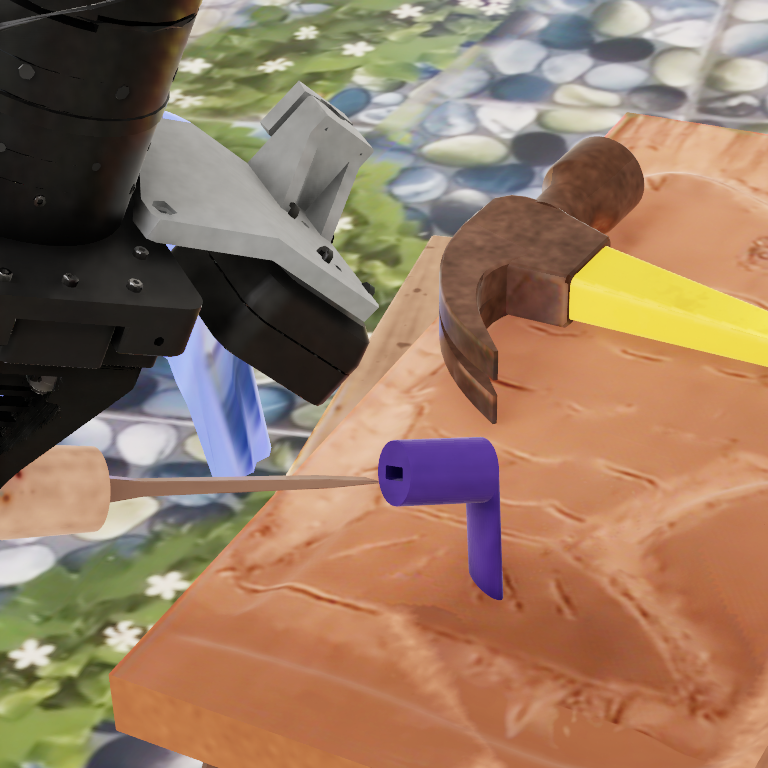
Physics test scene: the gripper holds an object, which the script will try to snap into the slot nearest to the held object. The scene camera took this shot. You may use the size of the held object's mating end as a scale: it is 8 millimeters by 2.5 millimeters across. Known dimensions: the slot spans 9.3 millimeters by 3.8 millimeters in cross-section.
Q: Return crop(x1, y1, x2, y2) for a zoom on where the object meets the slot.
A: crop(260, 390, 440, 570)
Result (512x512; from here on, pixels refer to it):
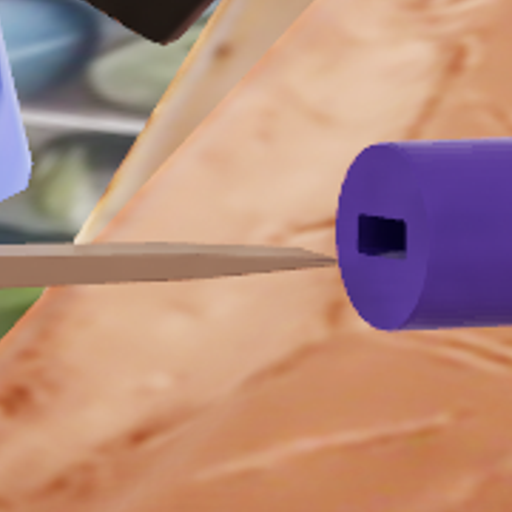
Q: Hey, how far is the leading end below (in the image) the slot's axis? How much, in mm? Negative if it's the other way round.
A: +1.6
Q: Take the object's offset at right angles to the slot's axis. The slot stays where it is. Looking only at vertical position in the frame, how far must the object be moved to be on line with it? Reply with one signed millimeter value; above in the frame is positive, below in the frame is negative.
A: +1.6 mm
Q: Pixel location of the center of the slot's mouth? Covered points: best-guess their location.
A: (381, 237)
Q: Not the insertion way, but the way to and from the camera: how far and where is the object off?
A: 4.2 mm too far from the camera
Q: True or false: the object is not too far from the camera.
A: False
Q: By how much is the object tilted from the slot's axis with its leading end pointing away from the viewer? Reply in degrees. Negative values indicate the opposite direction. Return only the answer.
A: 0
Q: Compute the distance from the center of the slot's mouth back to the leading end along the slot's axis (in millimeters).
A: 4.7
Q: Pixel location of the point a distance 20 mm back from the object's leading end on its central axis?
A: (131, 262)
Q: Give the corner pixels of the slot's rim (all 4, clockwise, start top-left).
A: (357, 213), (406, 220), (406, 260), (357, 253)
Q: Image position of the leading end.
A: (317, 256)
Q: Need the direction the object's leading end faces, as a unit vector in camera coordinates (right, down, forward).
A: [0.87, -0.01, 0.50]
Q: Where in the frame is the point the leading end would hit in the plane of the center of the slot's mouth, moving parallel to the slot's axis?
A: (360, 254)
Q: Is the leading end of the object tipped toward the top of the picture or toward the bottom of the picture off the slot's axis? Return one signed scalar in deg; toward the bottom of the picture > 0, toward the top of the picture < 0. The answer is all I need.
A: +1
